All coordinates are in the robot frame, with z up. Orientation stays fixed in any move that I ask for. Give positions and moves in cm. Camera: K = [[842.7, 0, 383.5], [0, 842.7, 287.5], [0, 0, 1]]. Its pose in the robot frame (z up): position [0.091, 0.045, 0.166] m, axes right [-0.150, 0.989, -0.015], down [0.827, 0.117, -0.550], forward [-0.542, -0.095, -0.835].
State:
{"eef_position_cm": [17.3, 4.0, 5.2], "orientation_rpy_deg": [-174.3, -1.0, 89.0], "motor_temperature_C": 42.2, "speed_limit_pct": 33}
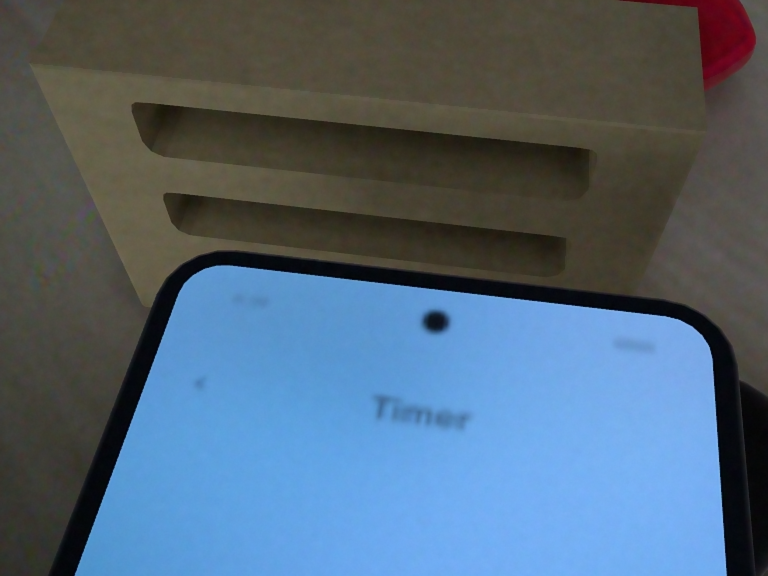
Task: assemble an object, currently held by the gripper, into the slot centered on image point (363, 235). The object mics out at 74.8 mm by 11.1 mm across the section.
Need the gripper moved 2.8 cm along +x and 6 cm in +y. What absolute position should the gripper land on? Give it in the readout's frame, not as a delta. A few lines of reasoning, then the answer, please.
Now at [17.3, 4.0, 5.2]
Move by [2.8, 6.0, 0.0]
x: 17.3 + 2.8 = 20.1
y: 4.0 + 6.0 = 10.0
z: 5.2 + 0.0 = 5.2
Final answer: [20.1, 10.0, 5.2]
